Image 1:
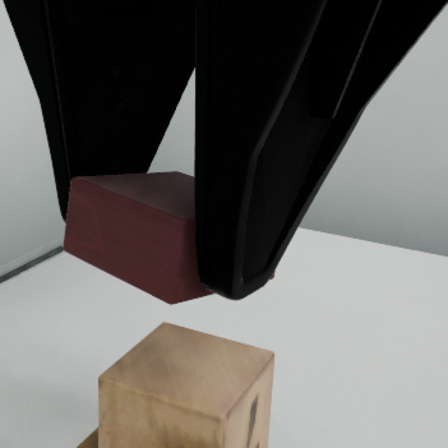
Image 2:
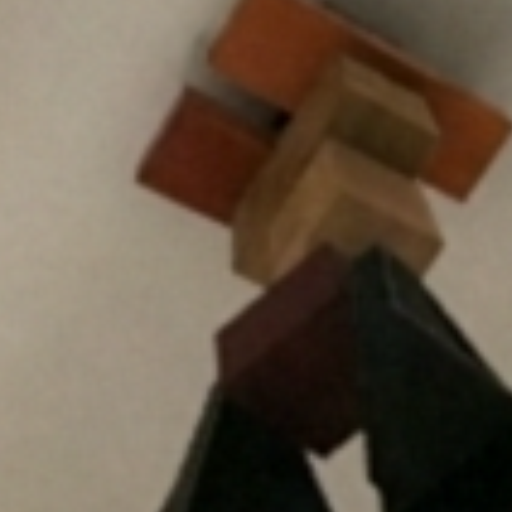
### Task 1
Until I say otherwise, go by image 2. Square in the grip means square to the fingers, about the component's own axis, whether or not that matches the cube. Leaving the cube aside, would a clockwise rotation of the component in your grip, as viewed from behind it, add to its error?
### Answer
Yes
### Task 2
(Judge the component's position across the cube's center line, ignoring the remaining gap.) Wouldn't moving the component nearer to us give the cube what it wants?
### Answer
No
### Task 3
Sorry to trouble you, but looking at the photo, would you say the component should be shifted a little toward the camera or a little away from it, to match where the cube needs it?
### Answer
away
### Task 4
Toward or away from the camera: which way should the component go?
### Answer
Away from the camera
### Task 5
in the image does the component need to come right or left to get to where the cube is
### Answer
right
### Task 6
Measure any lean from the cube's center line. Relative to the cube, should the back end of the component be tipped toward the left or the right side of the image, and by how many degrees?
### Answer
Toward the left side, 2 degrees
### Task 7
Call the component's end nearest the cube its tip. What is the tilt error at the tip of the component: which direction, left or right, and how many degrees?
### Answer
Left, 2°
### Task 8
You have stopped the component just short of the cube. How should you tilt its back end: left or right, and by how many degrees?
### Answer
Left, 2°
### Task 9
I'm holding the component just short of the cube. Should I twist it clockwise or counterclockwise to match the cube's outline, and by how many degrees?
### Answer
Counterclockwise, 16 degrees.
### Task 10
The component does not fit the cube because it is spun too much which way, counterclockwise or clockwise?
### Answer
clockwise
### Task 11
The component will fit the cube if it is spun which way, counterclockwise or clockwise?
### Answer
counterclockwise
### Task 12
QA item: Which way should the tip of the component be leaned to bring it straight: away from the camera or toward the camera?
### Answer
The tip should be leaned 8° away from the camera.
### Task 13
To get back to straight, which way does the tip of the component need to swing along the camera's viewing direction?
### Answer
Away from the camera
